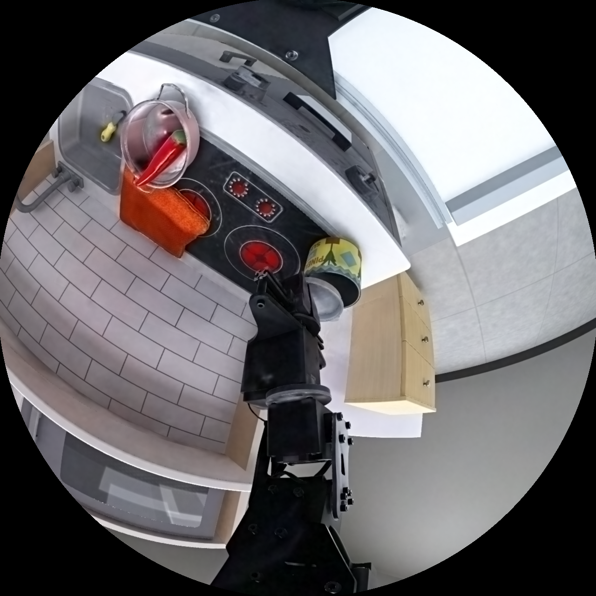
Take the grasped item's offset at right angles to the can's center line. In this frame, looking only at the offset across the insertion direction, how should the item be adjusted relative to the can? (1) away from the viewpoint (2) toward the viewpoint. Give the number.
2
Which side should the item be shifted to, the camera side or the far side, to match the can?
The camera side, 5.1 mm.
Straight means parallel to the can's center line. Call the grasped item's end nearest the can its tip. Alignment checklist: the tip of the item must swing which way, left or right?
left
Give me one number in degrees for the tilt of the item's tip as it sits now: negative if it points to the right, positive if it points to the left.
-3°
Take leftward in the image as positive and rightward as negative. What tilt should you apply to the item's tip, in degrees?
3°
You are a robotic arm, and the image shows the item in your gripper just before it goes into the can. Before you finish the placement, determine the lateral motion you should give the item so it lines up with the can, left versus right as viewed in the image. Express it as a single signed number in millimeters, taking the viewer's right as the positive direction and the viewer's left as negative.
+15.7 mm
